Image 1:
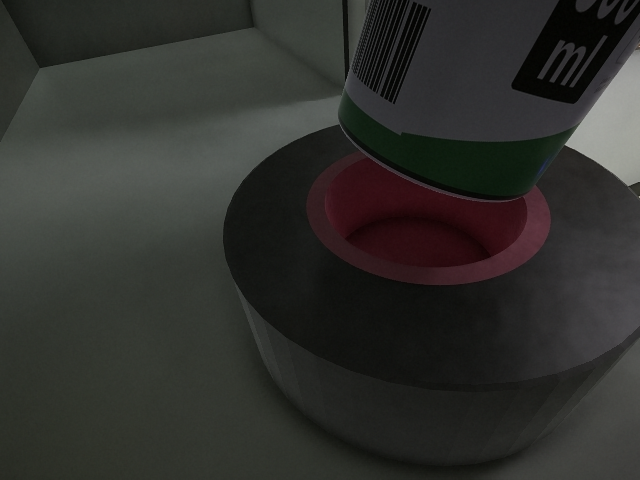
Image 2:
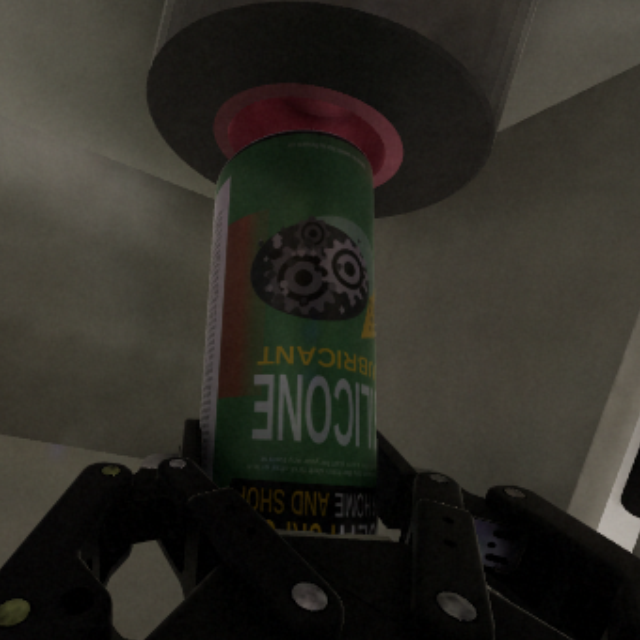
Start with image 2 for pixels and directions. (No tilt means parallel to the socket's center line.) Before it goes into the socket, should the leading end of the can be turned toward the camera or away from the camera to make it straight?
toward
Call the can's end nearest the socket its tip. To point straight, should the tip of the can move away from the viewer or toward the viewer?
toward
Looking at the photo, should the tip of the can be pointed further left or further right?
It should be pointed further right.
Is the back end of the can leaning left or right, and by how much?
Right, 12°
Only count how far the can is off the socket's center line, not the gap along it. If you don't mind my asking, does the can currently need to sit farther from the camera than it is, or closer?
farther
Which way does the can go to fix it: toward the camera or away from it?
Away from the camera, 3.8 mm.
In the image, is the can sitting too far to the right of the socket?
No
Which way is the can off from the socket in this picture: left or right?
left
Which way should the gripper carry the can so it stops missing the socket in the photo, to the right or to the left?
It should carry it to the right.
